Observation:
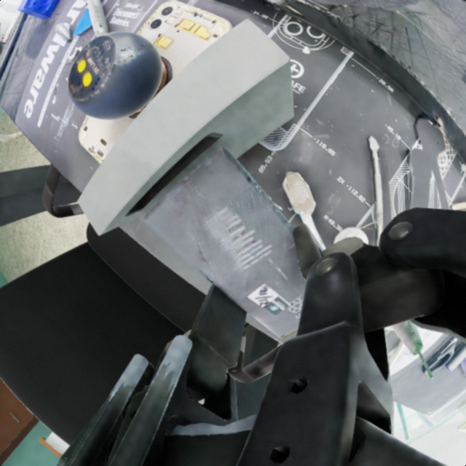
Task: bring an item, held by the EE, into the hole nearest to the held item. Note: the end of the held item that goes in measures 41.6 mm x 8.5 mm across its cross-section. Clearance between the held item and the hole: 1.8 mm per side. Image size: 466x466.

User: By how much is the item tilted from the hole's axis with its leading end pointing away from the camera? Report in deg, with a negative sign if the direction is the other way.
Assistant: -12

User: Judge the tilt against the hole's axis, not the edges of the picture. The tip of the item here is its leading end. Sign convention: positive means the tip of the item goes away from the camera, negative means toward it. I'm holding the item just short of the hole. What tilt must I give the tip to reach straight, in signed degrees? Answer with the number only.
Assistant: 12

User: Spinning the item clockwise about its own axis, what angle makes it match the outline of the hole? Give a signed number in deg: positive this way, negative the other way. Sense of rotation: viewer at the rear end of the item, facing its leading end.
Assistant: -12

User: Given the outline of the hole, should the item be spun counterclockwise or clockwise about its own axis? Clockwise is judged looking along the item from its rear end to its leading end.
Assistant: counterclockwise

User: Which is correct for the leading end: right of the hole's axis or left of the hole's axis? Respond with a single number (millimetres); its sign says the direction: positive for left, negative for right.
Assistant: -2.4

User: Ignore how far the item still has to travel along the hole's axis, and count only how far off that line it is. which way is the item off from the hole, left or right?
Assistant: right

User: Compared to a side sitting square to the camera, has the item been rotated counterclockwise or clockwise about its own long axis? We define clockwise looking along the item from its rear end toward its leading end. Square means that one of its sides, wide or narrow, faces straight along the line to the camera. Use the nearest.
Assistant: counterclockwise

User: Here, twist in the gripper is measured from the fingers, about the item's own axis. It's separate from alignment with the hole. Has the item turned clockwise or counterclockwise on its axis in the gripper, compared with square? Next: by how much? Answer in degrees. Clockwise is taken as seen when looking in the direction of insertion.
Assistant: 7 deg clockwise

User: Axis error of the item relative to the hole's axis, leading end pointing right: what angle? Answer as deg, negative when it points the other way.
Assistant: -8

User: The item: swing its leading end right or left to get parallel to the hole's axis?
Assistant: right

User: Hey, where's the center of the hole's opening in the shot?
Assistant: (168, 177)

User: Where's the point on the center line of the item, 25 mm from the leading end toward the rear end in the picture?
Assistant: (224, 228)

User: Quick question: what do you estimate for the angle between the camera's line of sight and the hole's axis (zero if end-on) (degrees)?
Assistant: 76

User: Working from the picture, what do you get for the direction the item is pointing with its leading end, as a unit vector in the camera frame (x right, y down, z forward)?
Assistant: [-0.65, -0.68, -0.33]

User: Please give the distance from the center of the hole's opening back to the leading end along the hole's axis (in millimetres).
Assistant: 3.5

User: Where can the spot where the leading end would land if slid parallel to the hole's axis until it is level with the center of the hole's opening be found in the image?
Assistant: (173, 174)

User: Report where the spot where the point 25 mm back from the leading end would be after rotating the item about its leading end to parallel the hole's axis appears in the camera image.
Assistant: (219, 236)

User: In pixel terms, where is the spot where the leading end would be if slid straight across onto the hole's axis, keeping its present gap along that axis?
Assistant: (173, 185)
